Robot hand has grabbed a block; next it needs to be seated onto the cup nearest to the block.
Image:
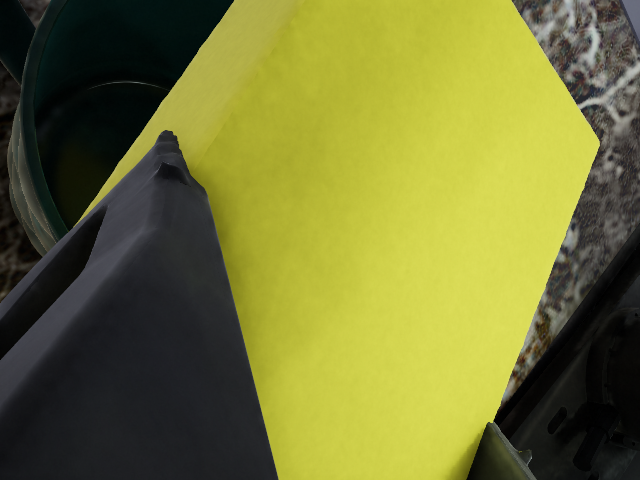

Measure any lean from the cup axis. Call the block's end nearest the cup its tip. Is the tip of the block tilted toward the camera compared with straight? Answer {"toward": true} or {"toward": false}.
{"toward": true}
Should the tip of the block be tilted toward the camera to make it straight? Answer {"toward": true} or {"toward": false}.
{"toward": false}
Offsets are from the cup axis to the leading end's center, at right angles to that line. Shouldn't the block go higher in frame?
Yes
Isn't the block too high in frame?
No
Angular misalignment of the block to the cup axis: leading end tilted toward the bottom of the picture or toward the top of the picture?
Up
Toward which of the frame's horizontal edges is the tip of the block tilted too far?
Toward the top edge
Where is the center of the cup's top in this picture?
(250, 132)
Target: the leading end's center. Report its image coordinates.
(311, 220)
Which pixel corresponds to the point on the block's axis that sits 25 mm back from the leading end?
(415, 218)
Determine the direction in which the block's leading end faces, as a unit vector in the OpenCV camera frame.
[-0.64, -0.02, 0.77]
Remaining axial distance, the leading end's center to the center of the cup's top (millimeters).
23 mm
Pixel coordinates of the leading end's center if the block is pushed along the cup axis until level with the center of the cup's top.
(253, 227)
